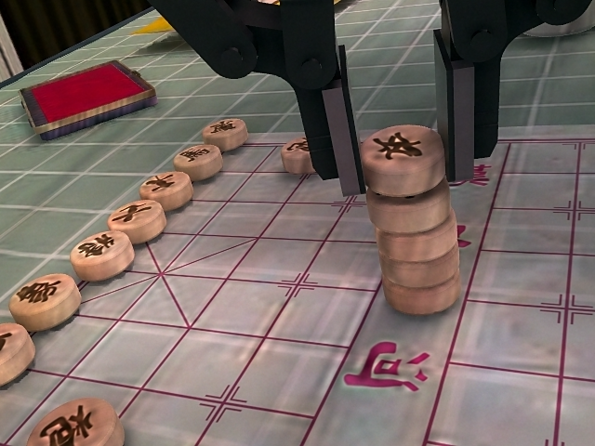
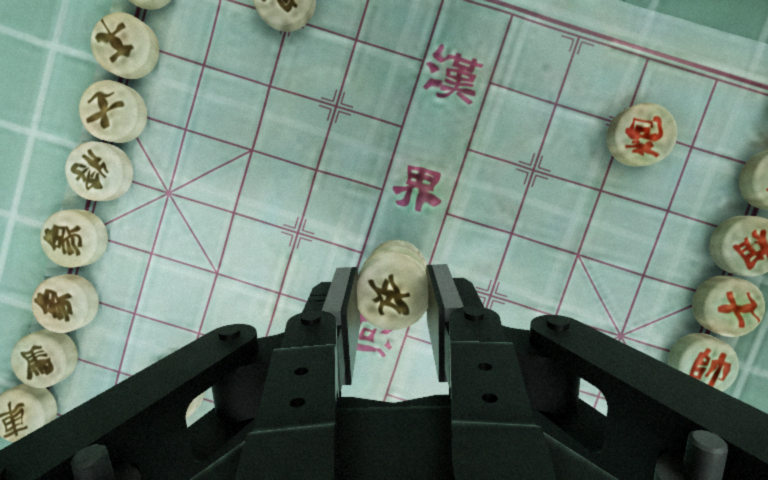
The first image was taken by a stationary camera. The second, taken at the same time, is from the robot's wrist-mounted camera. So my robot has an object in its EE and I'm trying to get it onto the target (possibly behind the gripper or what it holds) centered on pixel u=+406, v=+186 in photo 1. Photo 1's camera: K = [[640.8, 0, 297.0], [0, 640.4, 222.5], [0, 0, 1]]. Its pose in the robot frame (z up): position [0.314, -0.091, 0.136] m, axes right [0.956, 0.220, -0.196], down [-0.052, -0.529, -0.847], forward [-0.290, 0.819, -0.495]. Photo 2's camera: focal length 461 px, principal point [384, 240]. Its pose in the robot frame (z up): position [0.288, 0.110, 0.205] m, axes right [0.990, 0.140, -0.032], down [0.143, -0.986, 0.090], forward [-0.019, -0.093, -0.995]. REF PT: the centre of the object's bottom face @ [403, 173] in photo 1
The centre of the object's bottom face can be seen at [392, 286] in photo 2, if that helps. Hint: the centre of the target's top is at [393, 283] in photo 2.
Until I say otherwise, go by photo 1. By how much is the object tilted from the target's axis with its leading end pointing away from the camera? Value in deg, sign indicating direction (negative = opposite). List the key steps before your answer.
Leading end at [403, 173]
10 mm back along its center line: [401, 145]
If it were straight, that would be at [399, 143]
The difference has a component of 1.9 px nearer to the camera
At about 1.44 px/mm, that's 1.9 / 1.44 = 1.3 mm
Its rear end leans asin(1.3 / 10) = 7° that way, so its leading end points further from the camera
So: 7
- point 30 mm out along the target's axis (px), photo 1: [394, 91]
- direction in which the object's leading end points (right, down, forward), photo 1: [0.18, 0.77, 0.61]
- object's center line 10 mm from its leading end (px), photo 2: [392, 295]
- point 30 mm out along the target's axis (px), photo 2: [392, 302]
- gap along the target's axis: 4.4 mm
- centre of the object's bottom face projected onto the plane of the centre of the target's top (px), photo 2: [392, 283]
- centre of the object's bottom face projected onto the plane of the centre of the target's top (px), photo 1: [405, 186]

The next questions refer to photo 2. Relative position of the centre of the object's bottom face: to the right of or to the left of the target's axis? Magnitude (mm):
0.3 mm left

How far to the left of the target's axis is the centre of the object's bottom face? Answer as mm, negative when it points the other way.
0.3
